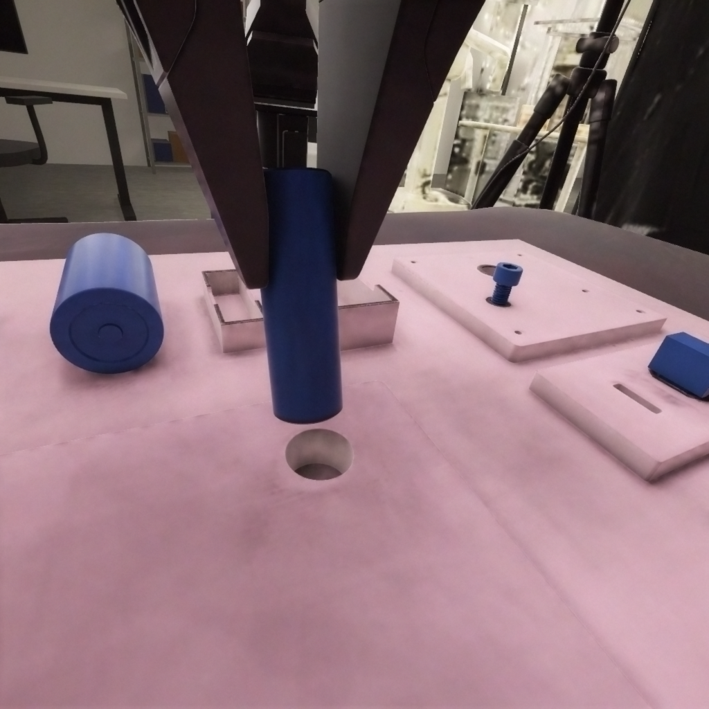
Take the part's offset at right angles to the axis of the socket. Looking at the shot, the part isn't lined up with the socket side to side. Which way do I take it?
Right
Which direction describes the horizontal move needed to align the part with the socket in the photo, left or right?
Right
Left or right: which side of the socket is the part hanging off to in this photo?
left
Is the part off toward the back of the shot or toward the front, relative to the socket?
Toward the front
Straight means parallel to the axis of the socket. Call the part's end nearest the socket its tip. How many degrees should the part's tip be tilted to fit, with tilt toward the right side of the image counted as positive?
-7°
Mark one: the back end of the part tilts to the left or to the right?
left
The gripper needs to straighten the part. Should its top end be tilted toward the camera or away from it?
toward
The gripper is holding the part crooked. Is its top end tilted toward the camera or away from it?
away
